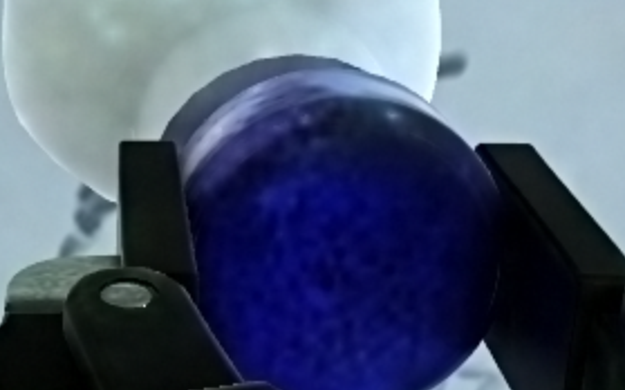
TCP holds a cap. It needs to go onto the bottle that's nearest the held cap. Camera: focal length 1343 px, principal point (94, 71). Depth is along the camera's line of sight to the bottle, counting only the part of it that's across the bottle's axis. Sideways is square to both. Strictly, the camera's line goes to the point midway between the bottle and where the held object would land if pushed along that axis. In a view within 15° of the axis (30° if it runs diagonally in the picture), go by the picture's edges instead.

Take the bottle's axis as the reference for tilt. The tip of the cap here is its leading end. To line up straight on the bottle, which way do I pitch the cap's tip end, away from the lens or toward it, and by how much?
Toward the lens, 8°
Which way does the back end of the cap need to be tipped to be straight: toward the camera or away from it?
The back end needs to be tipped away from the camera.
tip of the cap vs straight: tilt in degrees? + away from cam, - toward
+8°
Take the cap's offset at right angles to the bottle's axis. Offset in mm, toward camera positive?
-2 mm
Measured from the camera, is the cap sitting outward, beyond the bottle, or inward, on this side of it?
Outward
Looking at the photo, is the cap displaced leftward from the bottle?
No
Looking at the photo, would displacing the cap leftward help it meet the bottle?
Yes
